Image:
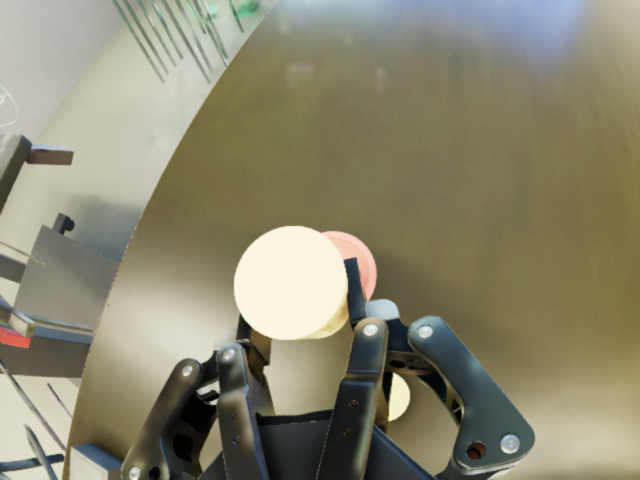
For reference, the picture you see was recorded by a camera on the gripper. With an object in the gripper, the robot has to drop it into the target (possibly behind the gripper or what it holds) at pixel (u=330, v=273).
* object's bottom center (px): (316, 303)
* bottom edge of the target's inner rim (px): (331, 311)
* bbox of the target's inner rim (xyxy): [293, 237, 369, 311]
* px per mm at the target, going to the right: 1.7
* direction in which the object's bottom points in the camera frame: [0.21, 0.35, 0.91]
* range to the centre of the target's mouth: 19.8 cm
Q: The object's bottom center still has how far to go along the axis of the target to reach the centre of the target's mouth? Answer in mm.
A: Hard to tell from nearly end-on: about 6 to 27 mm. A look from the side would help.
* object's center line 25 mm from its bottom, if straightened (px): (308, 295)
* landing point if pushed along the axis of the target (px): (320, 307)
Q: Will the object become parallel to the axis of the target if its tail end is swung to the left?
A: no
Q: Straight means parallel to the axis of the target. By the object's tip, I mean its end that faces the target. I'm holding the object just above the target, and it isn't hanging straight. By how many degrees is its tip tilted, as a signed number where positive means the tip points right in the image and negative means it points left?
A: 5°
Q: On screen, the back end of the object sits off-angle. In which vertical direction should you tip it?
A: Down
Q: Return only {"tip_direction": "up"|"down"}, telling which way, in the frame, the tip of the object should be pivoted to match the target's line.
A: {"tip_direction": "up"}
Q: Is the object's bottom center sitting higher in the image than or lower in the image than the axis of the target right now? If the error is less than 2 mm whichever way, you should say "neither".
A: lower
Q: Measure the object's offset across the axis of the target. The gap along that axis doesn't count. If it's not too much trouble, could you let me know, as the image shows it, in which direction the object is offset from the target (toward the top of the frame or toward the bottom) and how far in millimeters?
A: Toward the bottom of the frame, 21 mm
